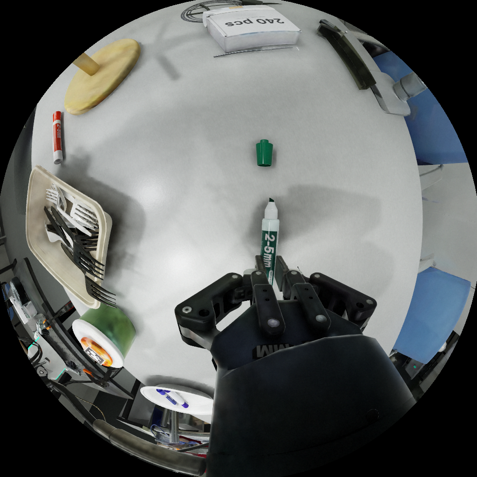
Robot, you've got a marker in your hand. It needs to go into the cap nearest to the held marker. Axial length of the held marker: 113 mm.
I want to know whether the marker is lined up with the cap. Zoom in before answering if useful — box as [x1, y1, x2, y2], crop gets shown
[220, 140, 320, 240]
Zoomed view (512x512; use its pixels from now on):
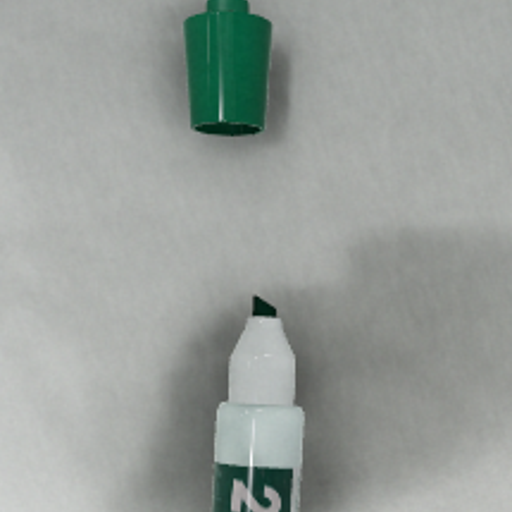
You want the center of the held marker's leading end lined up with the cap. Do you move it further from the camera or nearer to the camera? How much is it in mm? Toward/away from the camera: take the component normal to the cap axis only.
Hard to tell from this view: somewhere between 1.0 mm nearer and 10.0 mm further. A closer look or another angle would help.
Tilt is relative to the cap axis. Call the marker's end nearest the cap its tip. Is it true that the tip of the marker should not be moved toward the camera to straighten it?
No
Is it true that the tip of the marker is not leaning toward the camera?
Yes
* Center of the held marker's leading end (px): [260, 294]
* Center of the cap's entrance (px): [227, 129]
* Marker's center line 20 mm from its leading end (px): [256, 395]
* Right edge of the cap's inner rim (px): [260, 130]
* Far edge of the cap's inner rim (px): [228, 135]
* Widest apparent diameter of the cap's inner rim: 66 px
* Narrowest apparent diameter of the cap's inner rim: 12 px
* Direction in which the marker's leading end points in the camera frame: [0.04, -0.99, -0.13]
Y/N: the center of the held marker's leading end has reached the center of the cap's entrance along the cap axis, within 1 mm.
No
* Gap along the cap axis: 34.1 mm
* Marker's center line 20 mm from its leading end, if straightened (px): [257, 394]
